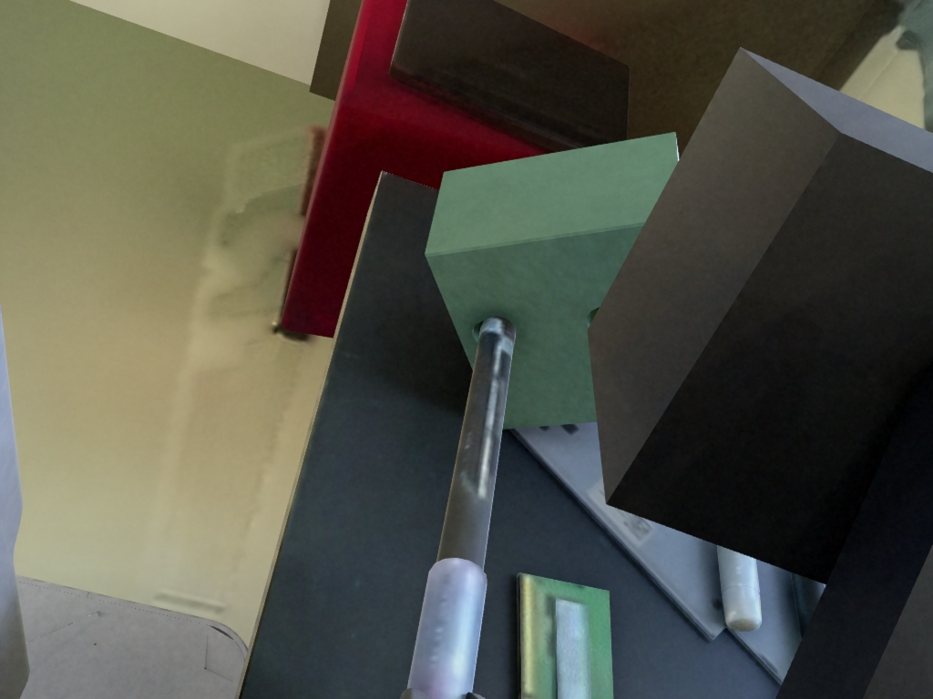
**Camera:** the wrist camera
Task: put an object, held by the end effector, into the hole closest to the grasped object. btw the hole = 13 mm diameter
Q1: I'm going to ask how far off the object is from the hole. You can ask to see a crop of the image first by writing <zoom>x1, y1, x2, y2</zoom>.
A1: <zoom>380, 230, 570, 420</zoom>
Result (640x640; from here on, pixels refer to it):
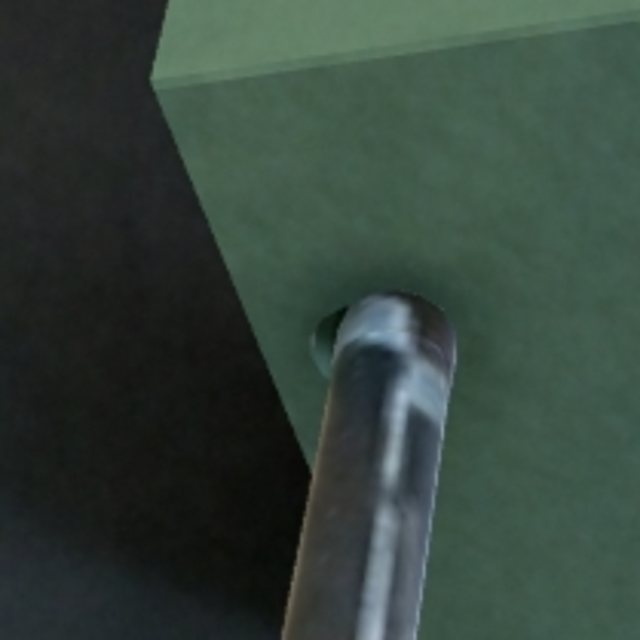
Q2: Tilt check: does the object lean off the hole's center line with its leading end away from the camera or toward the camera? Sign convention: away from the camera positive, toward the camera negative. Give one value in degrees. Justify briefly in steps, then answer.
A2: If it were straight, the object would be seen about 46° from end-on
It's seen about 36° from end-on
Its rear end leans 46 - 36 = 10° toward the camera, so its leading end points away from the camera
Answer: 10
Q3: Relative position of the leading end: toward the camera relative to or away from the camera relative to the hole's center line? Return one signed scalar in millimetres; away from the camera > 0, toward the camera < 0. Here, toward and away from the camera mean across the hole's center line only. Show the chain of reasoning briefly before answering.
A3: Leading end at (398, 335), hole at (377, 351)
Gap along the axis ≈ 3.4 mm
Pushed straight in, it lands at (401, 309)
Its miss has a component of 44.5 px toward the camera
Scale that way ≈ 7.35 px/mm
Offset = 44.5 / 7.35 = 6.1 mm
Answer: -6.1
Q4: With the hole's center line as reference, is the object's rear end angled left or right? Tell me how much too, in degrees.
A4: 1° left
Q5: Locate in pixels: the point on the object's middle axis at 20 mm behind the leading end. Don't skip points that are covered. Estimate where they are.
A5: (376, 468)
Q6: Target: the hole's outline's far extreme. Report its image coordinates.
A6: (371, 397)
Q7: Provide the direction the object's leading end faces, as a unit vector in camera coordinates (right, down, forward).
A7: [0.12, -0.60, 0.79]
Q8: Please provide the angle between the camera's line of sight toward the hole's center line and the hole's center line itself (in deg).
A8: 47
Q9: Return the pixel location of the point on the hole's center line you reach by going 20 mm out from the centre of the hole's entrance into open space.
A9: (355, 510)
